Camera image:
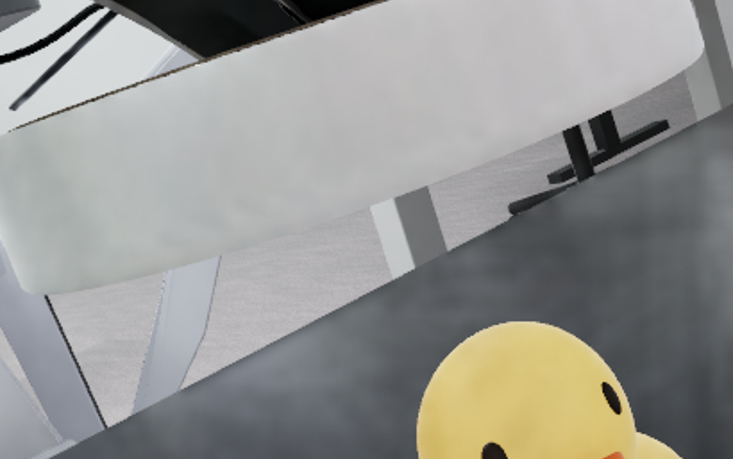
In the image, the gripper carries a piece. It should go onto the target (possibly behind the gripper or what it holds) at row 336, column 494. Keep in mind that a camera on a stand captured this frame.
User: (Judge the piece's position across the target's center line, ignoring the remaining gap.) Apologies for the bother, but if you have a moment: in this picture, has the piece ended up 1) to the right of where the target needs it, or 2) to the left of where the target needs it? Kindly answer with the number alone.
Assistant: 2
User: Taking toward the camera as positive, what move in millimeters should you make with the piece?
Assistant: 8.0 mm
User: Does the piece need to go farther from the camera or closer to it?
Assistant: Closer to the camera, by 8.0 mm.
